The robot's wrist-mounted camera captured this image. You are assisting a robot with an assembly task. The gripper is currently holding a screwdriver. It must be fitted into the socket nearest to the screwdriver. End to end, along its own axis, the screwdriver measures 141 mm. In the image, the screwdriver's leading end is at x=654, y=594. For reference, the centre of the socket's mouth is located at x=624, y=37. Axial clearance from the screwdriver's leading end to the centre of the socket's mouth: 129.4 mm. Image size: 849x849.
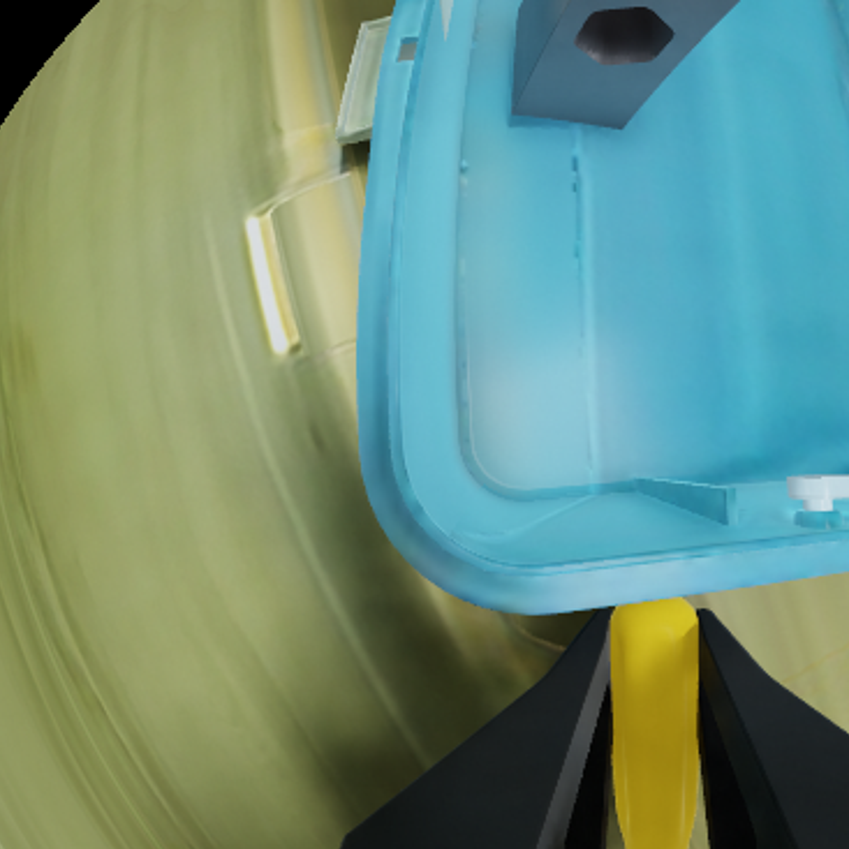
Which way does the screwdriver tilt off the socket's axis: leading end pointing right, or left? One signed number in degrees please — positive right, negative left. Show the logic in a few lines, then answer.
Leading end at x=654, y=594
50 mm back along its center line: x=656, y=811
If it were straight, that would be at x=673, y=812
The difference has a component of 17.3 px left
At about 4.51 px/mm, that's 17.3 / 4.51 = 3.8 mm
Its back end leans asin(3.8 / 50) = 4° that way, so its leading end points right
Answer: 4

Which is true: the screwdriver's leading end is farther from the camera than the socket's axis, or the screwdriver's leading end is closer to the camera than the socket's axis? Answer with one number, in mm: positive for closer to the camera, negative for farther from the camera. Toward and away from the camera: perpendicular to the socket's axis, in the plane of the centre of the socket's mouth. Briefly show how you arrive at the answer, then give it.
Leading end at x=654, y=594, socket at x=624, y=37
Gap along the axis ≈ 129.4 mm
Pushed straight in, it lands at x=615, y=36
Its miss has a component of 1.7 px closer to the camera
Scale that way ≈ 2.65 px/mm
Offset = 1.7 / 2.65 = 0.6 mm
Answer: 0.6
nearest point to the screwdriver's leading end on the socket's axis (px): x=664, y=593
